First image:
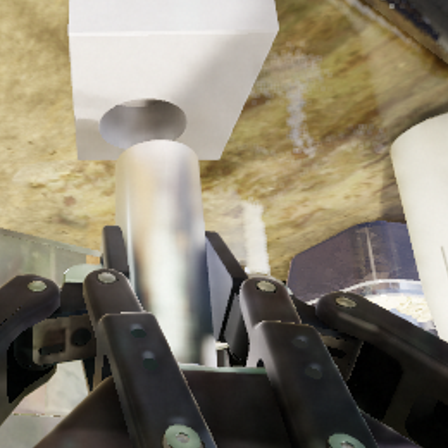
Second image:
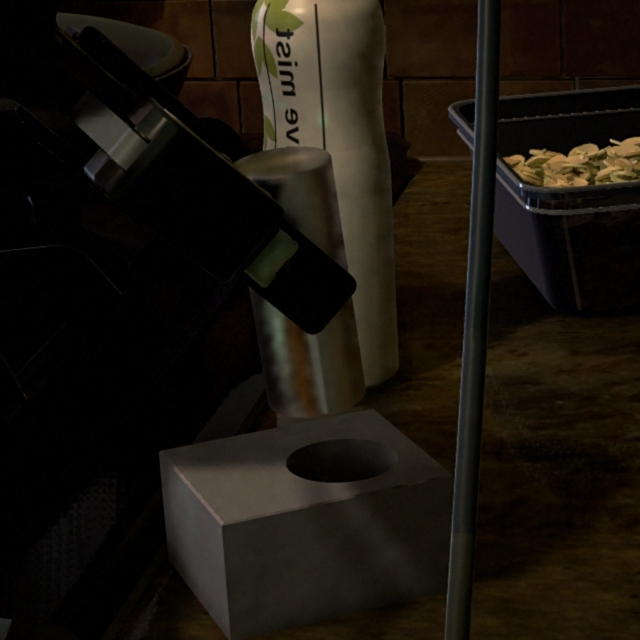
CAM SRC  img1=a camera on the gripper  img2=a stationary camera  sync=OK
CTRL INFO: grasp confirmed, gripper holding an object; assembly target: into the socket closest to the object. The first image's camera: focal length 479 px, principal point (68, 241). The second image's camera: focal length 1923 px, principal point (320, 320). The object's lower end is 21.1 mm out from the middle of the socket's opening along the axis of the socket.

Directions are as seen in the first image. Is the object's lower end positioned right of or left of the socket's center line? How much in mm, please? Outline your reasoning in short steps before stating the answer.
Leading end at (156, 164), socket at (142, 126)
Gap along the axis ≈ 21.1 mm
Pushed straight in, it lands at (154, 118)
Its miss has a component of 12.3 px right
Scale that way ≈ 2.52 px/mm
Offset = 12.3 / 2.52 = 4.9 mm
So: 4.9 mm right
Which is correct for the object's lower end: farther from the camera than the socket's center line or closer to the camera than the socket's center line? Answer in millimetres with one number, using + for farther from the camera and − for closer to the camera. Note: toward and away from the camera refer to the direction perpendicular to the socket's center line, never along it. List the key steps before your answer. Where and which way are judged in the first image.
The first image: leading end at (156, 164), socket at (142, 126)
The second image: leading end at (317, 397), socket at (341, 460)
Let g be the gap along the axis, d the offset away from the first image's camera, and s the offset to the right in the first image
s ≈ 4.9 mm
In the first image it looks 14.5 mm out along the axis: 0.82 g + 0.57 d - 0.01 s = 14.5
In the second image it looks -6.7 mm across the axis (right is positive): 0.89 d - 0.46 s = -6.7
Solving: g = 21.2 mm, d = -5.0 mm
So: -5.0
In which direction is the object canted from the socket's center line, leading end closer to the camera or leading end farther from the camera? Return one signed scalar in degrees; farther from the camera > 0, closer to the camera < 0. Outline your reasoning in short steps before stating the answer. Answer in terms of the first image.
Leading end at (156, 164)
50 mm back along its center line: (161, 288)
If it were straight, that would be at (161, 291)
The difference has a component of 3.3 px closer to the camera
At about 0.78 px/mm, that's 3.3 / 0.78 = 4.2 mm
Its tail end leans asin(4.2 / 50) = 5° that way, so its leading end points farther from the camera
So: 5
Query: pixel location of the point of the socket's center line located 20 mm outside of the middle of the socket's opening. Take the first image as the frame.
(143, 169)
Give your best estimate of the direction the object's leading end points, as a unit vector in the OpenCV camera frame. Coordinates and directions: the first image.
[0.05, -0.90, 0.44]
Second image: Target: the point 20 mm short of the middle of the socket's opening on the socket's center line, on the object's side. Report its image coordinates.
(338, 402)
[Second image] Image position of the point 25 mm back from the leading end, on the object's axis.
(306, 325)
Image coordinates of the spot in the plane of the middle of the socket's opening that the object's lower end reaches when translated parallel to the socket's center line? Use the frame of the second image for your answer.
(321, 458)
